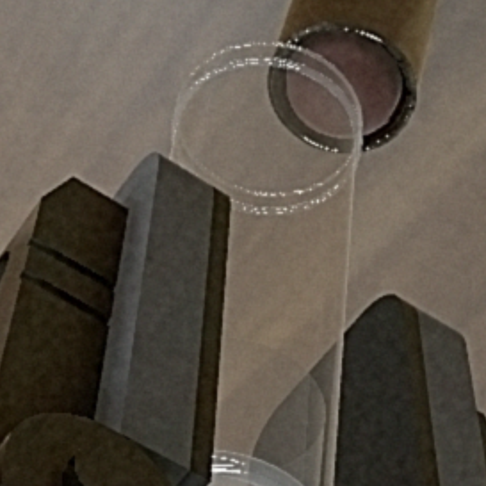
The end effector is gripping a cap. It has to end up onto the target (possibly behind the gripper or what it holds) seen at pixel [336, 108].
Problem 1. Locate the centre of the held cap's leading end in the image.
(268, 120)
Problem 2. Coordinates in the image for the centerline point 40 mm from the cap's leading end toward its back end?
(228, 417)
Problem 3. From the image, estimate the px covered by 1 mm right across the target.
10.2
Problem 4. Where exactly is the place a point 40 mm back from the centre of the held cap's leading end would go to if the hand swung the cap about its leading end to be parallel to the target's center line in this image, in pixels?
(178, 396)
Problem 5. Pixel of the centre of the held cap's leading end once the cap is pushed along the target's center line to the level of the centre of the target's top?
(275, 99)
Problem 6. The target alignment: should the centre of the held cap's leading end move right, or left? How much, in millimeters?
Right, 6.0 mm
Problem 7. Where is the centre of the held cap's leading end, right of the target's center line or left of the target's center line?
Left
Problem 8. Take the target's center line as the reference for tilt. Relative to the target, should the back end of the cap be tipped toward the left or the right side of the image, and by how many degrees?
Toward the left side, 6 degrees
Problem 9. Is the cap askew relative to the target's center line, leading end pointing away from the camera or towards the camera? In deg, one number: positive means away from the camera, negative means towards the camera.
-1
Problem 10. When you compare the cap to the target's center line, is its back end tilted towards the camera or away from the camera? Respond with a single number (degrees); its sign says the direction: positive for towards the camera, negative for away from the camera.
-1
